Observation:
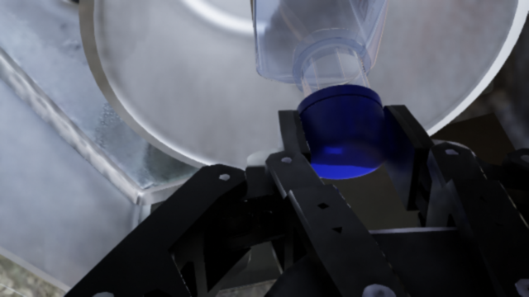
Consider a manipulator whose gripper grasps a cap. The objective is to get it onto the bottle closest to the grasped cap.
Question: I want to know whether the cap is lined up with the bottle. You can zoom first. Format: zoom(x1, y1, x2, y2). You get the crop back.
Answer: zoom(230, 0, 410, 180)
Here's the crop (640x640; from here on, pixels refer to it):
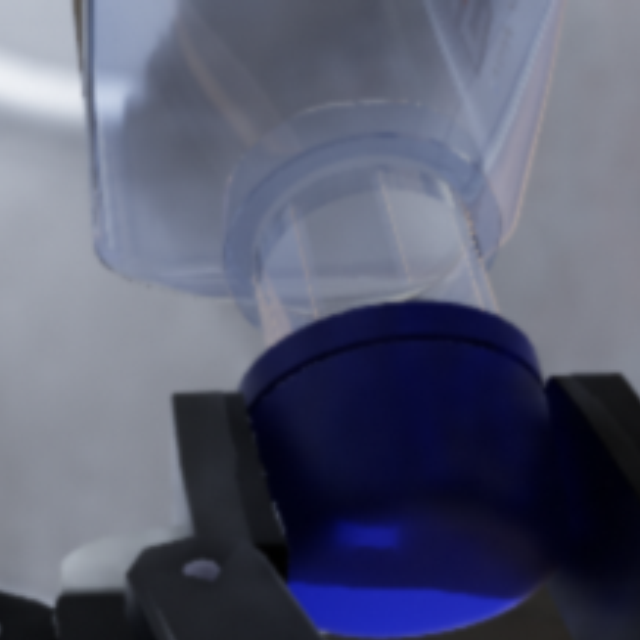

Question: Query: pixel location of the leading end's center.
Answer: (385, 394)

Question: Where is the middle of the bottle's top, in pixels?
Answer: (395, 374)

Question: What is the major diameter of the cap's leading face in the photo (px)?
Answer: 307 px

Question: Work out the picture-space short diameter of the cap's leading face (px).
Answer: 167 px

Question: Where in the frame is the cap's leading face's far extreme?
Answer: (407, 469)

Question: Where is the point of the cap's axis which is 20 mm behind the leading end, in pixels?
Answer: (413, 562)

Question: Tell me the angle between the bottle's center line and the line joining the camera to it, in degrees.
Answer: 47°

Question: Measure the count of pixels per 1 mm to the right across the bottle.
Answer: 9.5

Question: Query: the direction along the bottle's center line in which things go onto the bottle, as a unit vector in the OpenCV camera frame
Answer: [-0.08, -0.76, 0.64]

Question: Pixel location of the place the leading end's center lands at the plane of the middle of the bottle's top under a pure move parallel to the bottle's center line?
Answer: (376, 359)

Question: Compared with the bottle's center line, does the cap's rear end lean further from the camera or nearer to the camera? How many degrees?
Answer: Further, 9°

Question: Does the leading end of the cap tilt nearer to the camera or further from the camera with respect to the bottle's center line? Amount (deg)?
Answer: Nearer, 9°

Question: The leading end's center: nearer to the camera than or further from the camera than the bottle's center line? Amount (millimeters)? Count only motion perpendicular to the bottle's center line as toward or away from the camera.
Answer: Nearer, 3.0 mm

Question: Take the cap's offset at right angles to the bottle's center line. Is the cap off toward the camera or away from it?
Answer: toward

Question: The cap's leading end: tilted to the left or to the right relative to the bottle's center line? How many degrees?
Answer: Right, 4°

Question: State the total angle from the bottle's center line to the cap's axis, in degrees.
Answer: 10°
